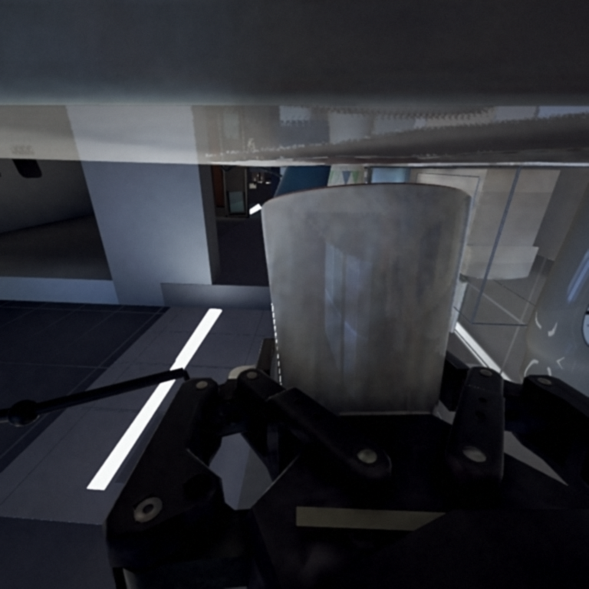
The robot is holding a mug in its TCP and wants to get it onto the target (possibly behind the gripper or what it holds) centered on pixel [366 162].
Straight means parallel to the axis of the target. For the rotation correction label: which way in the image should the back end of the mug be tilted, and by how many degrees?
Left, 4.8°
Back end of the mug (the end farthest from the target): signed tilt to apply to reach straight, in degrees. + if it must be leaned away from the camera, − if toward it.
15.2°
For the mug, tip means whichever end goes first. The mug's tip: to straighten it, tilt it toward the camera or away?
Toward, by 15.2°.
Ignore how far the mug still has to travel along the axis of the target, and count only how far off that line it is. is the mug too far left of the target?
yes
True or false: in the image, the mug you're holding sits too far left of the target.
True
